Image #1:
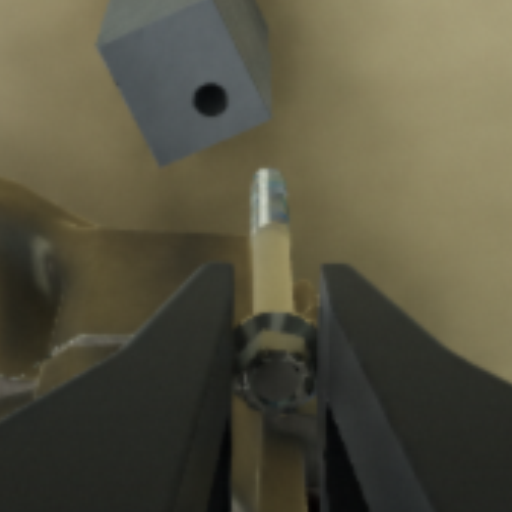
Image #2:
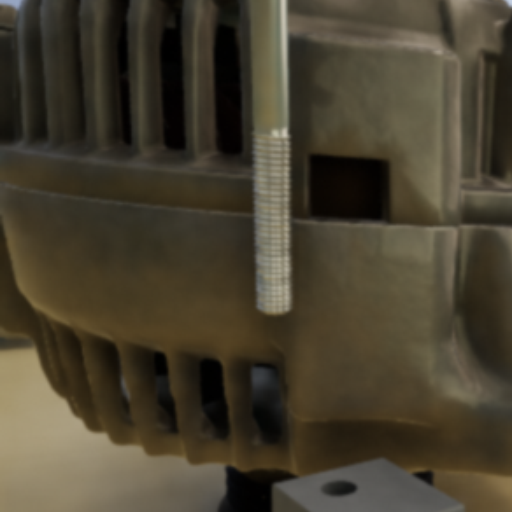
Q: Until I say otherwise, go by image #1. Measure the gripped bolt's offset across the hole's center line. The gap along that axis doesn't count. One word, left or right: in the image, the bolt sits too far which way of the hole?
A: right

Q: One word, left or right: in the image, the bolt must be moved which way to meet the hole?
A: left

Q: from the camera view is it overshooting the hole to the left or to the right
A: to the right

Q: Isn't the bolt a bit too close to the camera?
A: No

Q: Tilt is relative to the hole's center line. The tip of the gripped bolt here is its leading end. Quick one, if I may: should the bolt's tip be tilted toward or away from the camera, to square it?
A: Toward

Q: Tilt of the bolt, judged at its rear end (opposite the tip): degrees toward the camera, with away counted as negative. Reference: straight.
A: 7°
